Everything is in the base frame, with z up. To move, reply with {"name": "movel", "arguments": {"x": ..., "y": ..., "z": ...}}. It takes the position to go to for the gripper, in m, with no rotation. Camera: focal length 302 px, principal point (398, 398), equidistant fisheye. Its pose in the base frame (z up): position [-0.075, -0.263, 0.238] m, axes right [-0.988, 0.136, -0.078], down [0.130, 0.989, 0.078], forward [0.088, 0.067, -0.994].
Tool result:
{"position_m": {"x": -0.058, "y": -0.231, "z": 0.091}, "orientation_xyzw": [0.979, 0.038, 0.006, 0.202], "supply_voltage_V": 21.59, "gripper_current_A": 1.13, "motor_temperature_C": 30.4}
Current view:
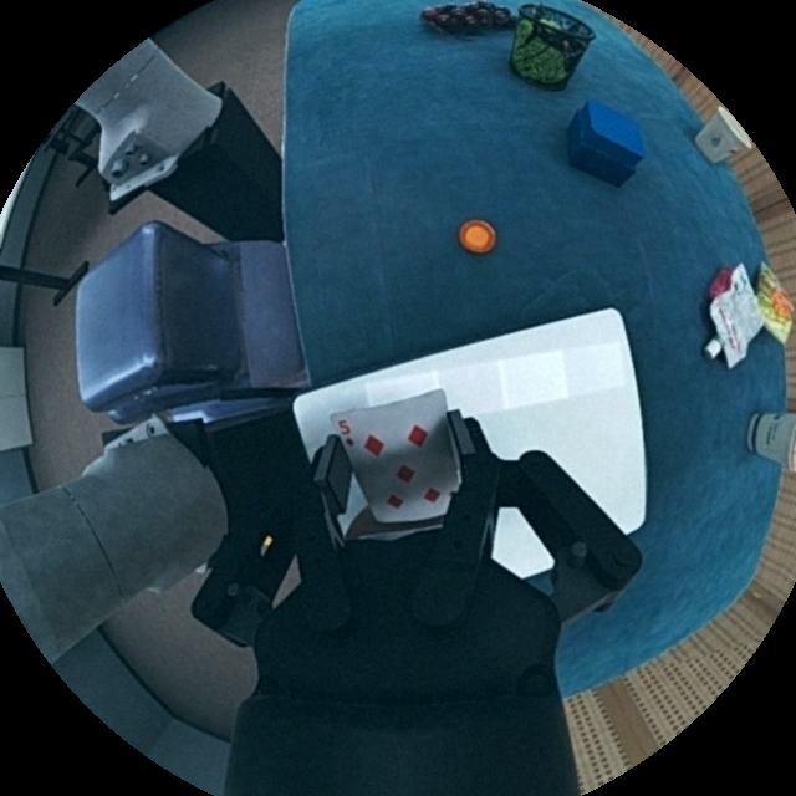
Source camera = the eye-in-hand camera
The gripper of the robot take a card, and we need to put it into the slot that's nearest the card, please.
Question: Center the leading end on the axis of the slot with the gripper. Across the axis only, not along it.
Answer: {"name": "movel", "arguments": {"x": -0.051, "y": -0.228, "z": 0.098}}
